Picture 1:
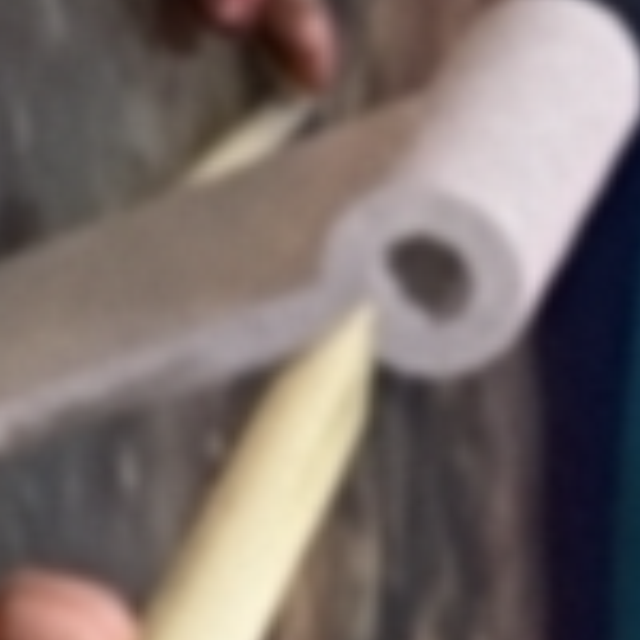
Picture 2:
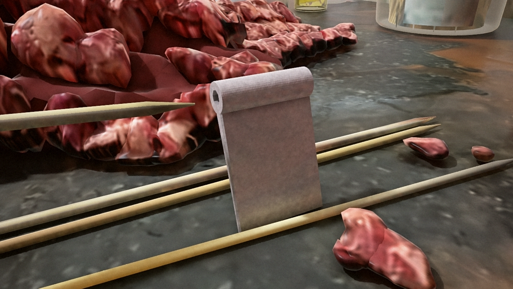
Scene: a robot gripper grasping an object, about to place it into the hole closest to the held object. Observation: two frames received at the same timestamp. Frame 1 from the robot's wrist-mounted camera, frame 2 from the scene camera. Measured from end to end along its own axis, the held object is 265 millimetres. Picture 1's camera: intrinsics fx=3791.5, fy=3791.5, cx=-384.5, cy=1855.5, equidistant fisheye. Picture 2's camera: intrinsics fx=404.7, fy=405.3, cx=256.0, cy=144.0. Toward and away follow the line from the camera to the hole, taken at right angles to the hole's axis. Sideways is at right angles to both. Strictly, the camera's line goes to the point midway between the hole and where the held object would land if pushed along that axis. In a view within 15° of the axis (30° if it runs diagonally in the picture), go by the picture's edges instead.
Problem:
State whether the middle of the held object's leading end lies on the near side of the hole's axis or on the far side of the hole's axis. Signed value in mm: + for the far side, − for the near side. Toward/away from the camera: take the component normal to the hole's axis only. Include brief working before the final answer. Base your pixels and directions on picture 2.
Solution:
Picture 2: leading end at [194, 104], hole at [215, 98]
Picture 1: leading end at [367, 308], hole at [423, 280]
Let g be the gap along the axis, d the offset away from picture 2's camera, and s the offset downward in picture 2
s ≈ 0.7 mm
In picture 2 it looks 7.5 mm out along the axis: 0.94 g + 0.35 d = 7.5
In picture 1 it looks -1.7 mm across the axis (right is positive): -0.85 d - 0.53 s = -1.7
Solving: g = 7.4 mm, d = 1.6 mm
Answer: 1.6
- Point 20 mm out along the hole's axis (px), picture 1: [337, 418]
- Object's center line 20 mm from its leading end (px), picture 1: [300, 439]
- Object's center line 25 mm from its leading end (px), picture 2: [119, 111]
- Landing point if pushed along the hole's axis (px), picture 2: [214, 100]
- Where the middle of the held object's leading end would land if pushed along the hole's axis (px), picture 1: [398, 260]
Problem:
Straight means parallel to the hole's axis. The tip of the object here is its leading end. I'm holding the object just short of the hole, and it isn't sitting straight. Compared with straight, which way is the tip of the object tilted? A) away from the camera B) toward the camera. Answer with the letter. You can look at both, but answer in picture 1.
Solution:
A
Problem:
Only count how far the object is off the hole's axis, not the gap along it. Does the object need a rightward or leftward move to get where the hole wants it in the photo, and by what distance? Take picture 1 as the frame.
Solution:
Rightward, 1.7 mm
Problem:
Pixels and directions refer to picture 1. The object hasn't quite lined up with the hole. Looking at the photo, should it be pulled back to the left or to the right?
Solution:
It should be pulled back to the right.
